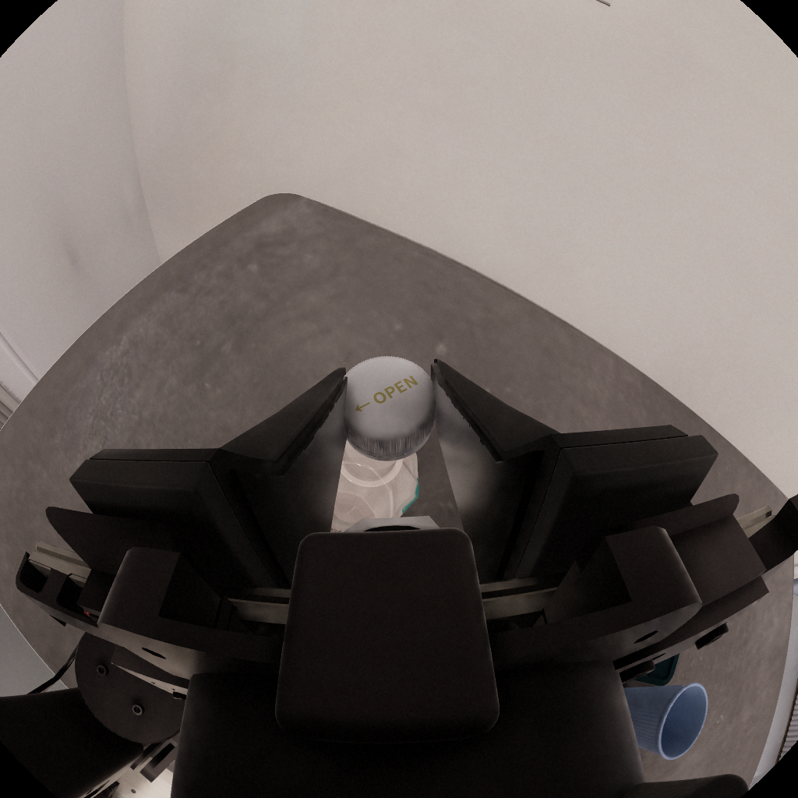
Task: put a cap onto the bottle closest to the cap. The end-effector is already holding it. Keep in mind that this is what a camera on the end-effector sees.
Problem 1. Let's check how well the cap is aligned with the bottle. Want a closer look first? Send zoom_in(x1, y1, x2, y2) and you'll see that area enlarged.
zoom_in(260, 350, 470, 560)
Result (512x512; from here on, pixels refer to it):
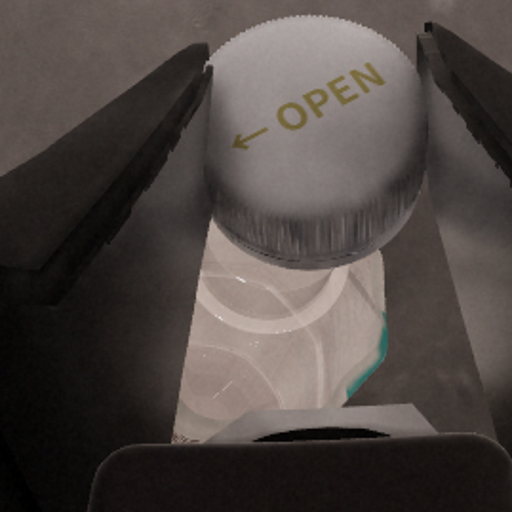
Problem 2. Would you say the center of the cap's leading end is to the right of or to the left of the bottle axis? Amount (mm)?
right, 2.0 mm
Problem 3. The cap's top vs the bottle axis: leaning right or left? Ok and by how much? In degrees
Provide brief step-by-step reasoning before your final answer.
Lower end at (311, 168)
10 mm back along its center line: (307, 129)
If it were straight, that would be at (325, 132)
The difference has a component of 17.7 px left
At about 8.05 px/mm, that's 17.7 / 8.05 = 2.2 mm
Its top leans asin(2.2 / 10) = 13° that way, so its lower end points right
Answer: left, 13°
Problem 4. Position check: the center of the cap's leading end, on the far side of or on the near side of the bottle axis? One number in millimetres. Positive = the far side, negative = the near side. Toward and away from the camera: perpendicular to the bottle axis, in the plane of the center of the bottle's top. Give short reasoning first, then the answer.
Lower end at (311, 168), bottle at (276, 222)
Gap along the axis ≈ 31.4 mm
Pushed straight on, it lands at (278, 253)
Its miss has a component of 28.5 px to the near side
Scale that way ≈ 5.46 px/mm
Offset = 28.5 / 5.46 = 5.2 mm
Answer: -5.2
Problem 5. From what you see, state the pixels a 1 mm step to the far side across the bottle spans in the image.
5.4
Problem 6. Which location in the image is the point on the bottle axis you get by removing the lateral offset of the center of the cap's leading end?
(308, 132)
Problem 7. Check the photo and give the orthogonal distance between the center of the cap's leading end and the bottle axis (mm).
5.6 mm
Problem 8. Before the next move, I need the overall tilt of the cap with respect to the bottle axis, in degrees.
13°
